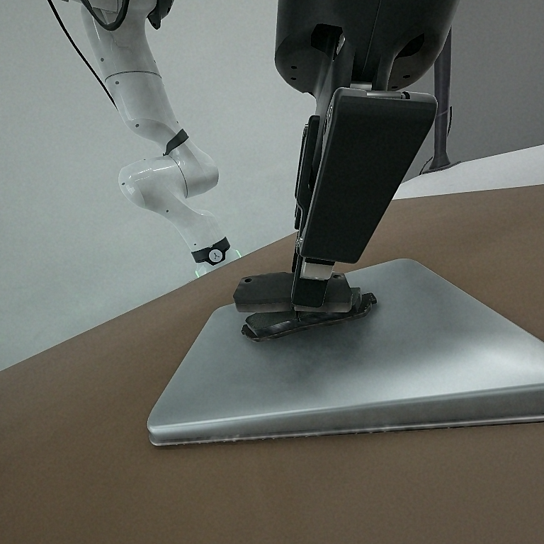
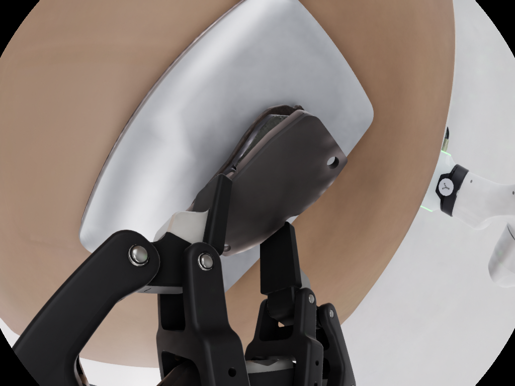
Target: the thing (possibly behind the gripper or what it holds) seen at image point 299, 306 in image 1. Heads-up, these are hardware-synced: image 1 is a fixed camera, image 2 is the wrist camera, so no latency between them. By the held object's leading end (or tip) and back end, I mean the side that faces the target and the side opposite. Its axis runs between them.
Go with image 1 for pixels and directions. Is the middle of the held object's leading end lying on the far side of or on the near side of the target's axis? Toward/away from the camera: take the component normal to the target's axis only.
near side
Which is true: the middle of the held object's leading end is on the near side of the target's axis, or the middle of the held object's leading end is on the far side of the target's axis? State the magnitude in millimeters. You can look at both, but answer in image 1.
8.2 mm to the near side
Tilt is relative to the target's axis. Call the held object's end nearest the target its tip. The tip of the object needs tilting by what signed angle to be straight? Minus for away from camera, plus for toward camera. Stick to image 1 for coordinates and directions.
+6°
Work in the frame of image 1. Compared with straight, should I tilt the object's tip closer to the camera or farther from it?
Closer to the camera.
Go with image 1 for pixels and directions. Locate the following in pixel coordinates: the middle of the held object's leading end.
(291, 302)
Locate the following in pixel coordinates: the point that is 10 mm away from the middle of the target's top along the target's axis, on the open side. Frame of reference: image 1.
(296, 296)
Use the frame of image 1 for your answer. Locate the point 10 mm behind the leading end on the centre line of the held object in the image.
(290, 291)
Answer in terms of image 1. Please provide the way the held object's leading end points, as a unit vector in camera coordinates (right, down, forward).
[0.13, 0.88, 0.45]
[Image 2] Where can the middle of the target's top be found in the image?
(251, 185)
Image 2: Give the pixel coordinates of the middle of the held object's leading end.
(250, 179)
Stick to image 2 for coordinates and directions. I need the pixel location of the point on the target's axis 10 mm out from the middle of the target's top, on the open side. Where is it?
(256, 192)
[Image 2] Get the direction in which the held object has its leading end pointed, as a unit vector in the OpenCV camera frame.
[-0.15, -0.55, 0.82]
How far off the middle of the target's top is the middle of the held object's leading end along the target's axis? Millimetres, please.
11.5 mm
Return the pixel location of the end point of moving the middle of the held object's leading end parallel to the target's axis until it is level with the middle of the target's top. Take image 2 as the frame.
(244, 172)
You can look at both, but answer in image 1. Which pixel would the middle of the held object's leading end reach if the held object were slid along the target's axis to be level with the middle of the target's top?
(295, 313)
